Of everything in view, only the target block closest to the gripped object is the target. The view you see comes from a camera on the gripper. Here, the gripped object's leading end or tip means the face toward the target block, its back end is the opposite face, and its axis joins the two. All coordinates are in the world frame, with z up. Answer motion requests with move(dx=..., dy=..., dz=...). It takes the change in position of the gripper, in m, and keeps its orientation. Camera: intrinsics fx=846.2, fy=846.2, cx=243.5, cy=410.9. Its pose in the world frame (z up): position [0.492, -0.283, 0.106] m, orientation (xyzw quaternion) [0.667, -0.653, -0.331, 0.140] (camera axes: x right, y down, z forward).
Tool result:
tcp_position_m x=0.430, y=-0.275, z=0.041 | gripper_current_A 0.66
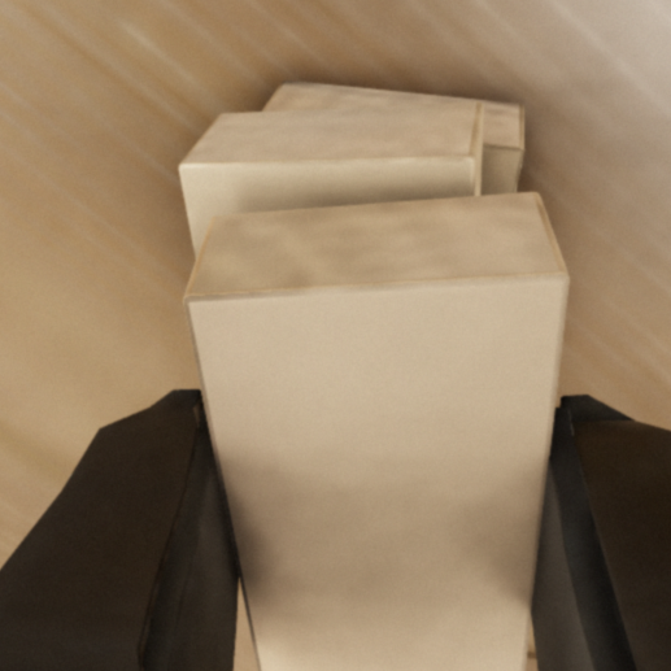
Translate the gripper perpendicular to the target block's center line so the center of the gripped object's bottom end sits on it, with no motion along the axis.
move(dx=0.001, dy=0.006, dz=0.000)
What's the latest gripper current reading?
0.66 A
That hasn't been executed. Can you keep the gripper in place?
move(dx=0.000, dy=0.000, dz=0.000)
